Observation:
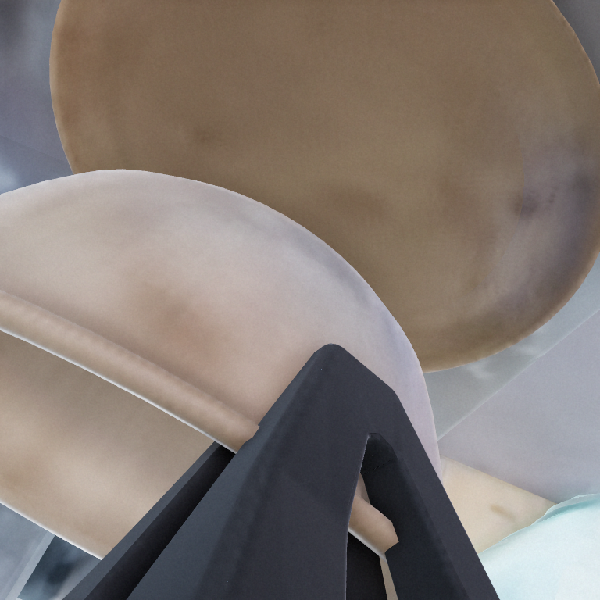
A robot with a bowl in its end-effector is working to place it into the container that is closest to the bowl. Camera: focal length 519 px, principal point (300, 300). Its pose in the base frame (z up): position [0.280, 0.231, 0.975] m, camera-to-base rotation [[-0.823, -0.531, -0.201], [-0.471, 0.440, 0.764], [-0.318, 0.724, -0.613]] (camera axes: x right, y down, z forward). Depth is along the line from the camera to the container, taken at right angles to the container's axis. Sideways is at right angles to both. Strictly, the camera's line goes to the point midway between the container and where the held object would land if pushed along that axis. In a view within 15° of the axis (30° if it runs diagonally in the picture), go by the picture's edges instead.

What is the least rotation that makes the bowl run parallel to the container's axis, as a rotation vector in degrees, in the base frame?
[1, -3, 0]
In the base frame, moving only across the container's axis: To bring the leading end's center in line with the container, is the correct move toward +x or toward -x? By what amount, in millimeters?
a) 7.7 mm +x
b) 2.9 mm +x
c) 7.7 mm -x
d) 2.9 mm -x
b
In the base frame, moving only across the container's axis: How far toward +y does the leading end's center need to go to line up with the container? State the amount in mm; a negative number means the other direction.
-34.5
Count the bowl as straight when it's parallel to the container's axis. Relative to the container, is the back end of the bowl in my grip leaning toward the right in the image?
No
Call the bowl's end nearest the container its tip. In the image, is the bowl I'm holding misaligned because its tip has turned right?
Yes
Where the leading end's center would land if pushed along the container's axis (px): (255, 279)
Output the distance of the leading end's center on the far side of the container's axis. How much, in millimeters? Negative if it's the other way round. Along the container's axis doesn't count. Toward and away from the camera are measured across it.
34.5
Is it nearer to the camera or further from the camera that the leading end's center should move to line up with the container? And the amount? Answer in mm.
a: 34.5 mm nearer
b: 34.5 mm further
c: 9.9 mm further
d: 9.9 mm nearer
a
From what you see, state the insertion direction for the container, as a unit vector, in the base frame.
[0.00, 0.00, -1.00]
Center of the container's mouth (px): (301, 208)
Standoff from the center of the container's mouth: 19.1 mm
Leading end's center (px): (230, 327)
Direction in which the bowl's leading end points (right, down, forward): [0.37, -0.71, 0.61]
